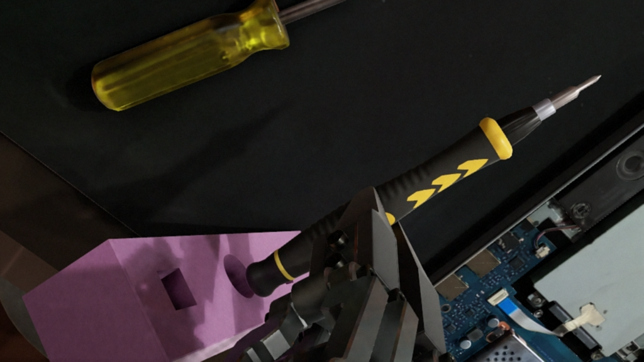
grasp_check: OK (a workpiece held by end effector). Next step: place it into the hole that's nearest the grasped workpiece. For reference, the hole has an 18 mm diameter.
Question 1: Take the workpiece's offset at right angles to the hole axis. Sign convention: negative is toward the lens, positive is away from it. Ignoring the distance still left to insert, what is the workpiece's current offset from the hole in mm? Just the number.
-4.5
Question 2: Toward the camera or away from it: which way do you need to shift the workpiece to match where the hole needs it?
Away
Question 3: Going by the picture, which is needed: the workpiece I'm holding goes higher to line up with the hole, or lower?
higher
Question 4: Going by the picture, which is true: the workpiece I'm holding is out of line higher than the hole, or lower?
lower
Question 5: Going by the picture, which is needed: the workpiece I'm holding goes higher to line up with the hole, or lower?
higher
